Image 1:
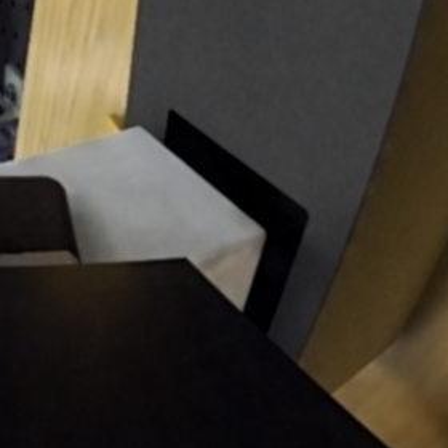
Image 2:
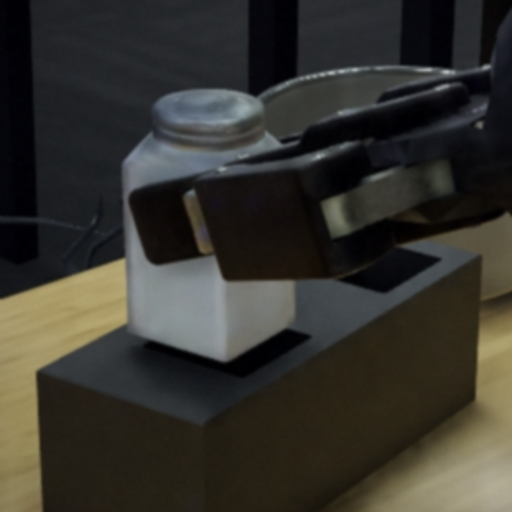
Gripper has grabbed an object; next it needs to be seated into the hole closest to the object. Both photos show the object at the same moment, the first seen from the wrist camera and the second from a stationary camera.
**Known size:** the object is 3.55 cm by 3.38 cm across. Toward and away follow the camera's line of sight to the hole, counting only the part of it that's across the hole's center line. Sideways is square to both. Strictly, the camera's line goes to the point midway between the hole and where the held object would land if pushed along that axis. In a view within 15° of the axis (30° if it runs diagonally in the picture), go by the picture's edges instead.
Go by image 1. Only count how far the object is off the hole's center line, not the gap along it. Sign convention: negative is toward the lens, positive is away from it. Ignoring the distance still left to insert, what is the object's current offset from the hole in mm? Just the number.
4.6
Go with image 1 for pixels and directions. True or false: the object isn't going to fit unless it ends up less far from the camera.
True
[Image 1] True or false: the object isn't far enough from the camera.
False
